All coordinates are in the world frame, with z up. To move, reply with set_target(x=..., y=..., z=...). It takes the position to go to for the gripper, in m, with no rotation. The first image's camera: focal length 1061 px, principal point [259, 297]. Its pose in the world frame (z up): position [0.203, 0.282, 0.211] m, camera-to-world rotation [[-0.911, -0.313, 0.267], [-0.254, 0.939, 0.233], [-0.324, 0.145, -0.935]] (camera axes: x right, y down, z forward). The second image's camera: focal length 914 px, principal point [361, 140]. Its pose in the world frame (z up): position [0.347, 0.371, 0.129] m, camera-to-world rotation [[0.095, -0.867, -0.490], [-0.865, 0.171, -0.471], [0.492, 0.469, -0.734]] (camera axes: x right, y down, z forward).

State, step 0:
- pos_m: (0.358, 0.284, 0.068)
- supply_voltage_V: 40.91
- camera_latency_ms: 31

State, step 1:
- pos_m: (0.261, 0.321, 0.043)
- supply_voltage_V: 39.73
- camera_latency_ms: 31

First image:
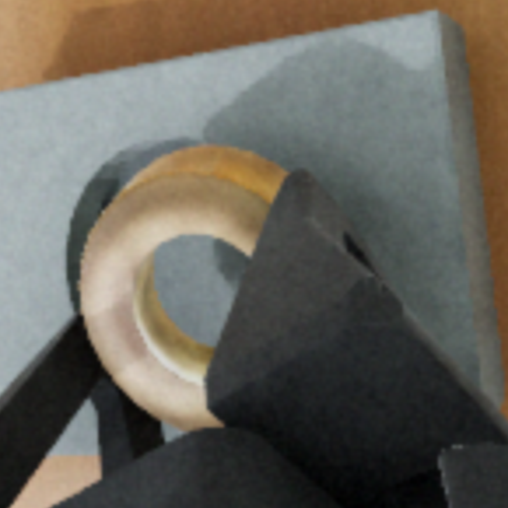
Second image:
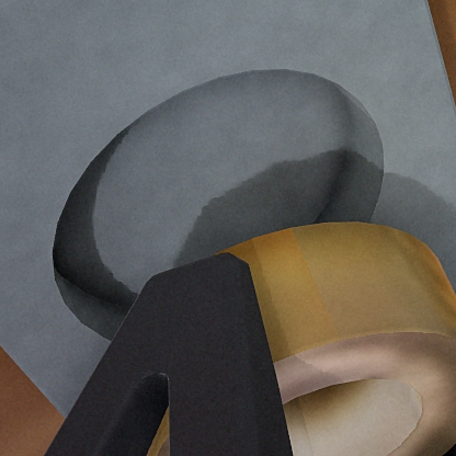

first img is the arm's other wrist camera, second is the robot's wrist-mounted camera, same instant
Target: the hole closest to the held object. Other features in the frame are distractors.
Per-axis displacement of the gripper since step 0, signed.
(-0.097, 0.037, -0.025)
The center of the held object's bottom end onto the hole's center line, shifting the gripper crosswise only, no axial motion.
set_target(x=0.274, y=0.325, z=0.043)
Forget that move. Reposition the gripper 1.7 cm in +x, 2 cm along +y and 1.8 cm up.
set_target(x=0.278, y=0.341, z=0.061)
